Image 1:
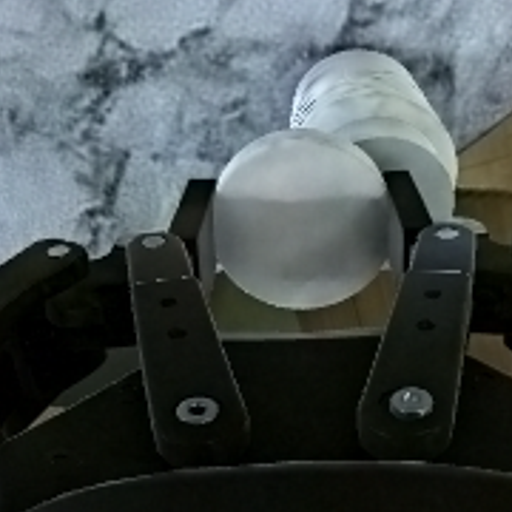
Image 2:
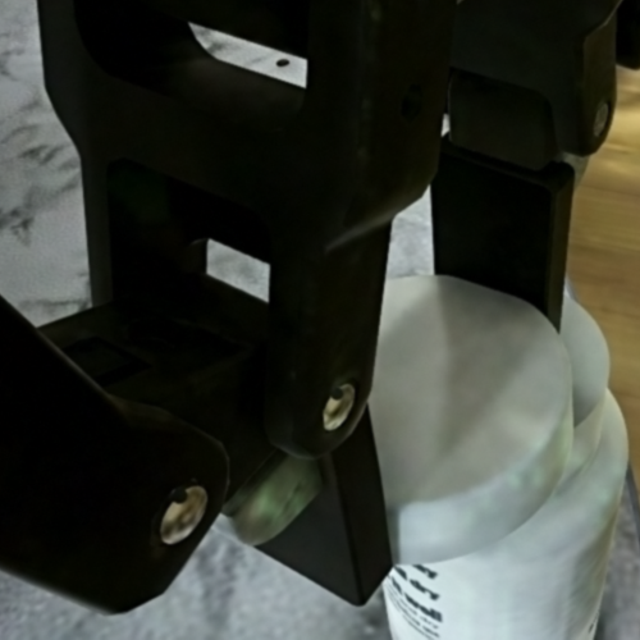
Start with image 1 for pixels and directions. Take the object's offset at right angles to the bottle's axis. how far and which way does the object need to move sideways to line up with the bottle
21.2 mm right

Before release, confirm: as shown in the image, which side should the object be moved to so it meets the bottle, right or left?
Right

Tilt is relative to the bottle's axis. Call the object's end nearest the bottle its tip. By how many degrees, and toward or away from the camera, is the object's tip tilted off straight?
5 degrees, away from the camera.

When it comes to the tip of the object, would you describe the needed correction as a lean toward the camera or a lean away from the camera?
Toward
